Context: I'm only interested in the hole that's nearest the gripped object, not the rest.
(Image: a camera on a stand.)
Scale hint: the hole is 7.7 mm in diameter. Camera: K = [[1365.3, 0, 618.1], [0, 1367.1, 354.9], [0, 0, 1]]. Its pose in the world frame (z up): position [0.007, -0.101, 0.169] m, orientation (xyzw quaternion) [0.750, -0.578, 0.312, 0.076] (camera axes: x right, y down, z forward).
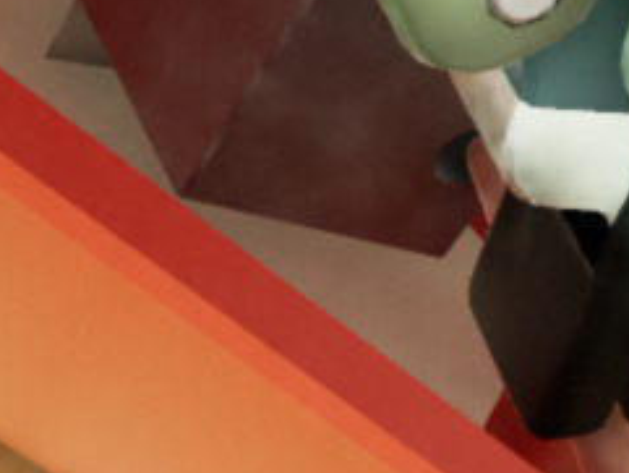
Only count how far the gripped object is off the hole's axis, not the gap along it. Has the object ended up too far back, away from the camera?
No

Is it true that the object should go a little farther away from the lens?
Yes

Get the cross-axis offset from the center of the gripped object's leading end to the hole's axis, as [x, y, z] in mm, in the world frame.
[-1.9, -0.6, -3.4]

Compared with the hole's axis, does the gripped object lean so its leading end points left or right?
Right

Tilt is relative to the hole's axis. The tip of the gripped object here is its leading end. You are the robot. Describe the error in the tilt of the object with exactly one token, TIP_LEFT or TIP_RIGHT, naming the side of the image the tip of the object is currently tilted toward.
TIP_RIGHT

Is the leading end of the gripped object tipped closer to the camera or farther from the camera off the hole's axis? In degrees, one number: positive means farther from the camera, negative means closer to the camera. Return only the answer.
-0.6

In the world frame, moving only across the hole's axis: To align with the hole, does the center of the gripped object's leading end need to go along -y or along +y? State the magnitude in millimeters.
0.6 mm -y

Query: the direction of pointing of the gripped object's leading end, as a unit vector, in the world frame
[0.88, 0.29, -0.37]

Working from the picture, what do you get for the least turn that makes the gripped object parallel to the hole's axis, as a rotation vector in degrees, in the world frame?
[0, 9, 6]
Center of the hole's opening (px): (466, 157)
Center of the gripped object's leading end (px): (488, 142)
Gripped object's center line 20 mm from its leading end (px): (542, 283)
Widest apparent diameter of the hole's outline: 68 px
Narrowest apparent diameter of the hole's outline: 45 px
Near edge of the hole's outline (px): (452, 138)
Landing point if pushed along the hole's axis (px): (479, 129)
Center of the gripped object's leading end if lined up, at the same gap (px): (474, 170)
